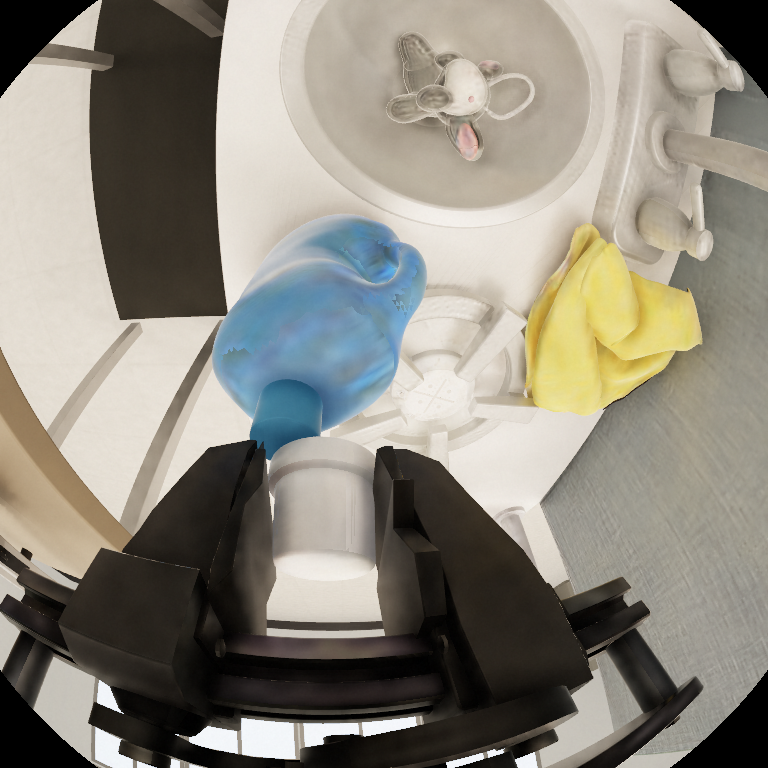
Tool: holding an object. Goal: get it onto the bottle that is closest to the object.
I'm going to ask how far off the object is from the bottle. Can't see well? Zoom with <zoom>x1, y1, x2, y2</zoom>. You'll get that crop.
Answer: <zoom>160, 360, 440, 640</zoom>
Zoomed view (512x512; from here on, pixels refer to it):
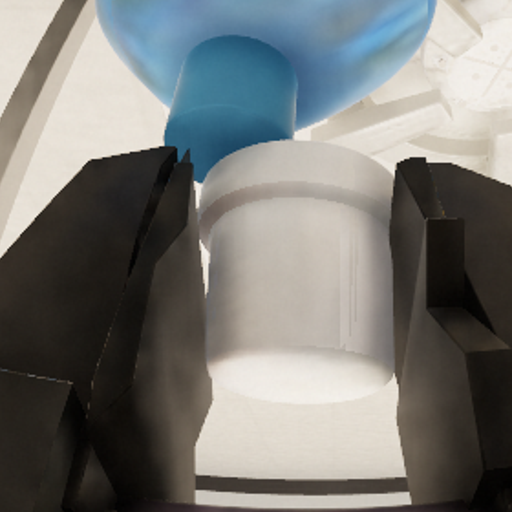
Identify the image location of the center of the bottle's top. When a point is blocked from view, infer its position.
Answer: [226, 153]
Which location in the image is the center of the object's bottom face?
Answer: [302, 202]
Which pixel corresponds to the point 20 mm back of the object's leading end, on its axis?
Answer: [299, 352]
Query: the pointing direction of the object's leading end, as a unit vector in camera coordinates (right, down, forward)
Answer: [-0.08, -0.65, 0.75]
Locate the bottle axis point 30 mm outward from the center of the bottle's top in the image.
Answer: [198, 406]
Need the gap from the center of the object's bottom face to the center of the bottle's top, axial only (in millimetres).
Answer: 0.5 mm
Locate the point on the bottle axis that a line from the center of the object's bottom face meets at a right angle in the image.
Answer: [226, 156]
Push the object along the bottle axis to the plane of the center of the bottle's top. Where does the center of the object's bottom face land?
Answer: [302, 198]
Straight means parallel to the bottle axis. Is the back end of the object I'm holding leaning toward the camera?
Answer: No.
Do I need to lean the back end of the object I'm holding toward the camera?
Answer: Yes.
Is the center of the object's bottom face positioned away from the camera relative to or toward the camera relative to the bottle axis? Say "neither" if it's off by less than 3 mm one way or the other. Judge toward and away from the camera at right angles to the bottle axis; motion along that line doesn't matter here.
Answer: away
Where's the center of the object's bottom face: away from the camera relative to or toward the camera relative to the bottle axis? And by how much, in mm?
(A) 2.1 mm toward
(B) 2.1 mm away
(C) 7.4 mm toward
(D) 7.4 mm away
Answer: D
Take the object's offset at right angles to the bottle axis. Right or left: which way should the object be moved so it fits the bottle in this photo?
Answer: left
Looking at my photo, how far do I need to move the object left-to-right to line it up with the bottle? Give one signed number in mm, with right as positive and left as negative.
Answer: -9.6 mm
